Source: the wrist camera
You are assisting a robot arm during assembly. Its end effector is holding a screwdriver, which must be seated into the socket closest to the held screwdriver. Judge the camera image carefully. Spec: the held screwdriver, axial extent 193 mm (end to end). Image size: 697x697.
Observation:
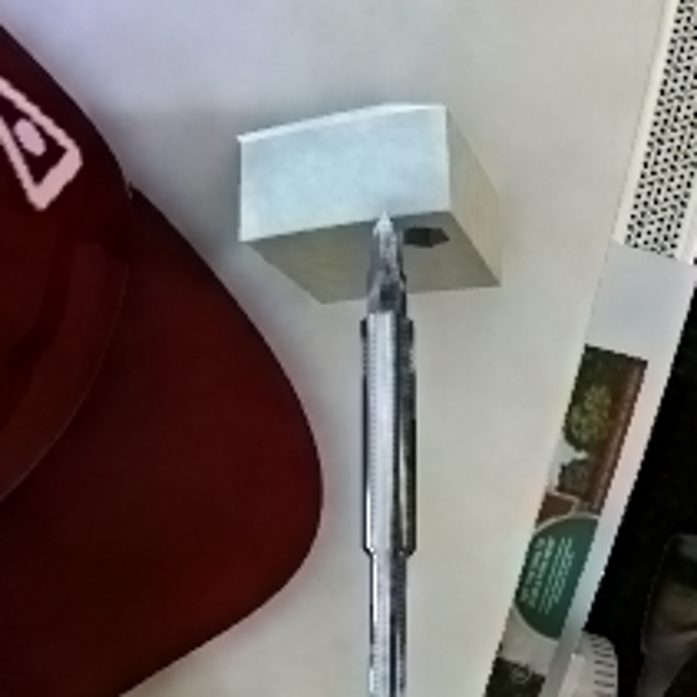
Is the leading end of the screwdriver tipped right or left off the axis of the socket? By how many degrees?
Left, 1 deg
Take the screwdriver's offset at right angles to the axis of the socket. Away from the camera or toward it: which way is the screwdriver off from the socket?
toward
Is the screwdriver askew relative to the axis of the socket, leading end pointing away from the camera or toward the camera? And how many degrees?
0 deg
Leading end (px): (384, 214)
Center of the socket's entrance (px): (422, 237)
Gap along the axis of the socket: 4 mm
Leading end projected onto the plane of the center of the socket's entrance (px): (384, 197)
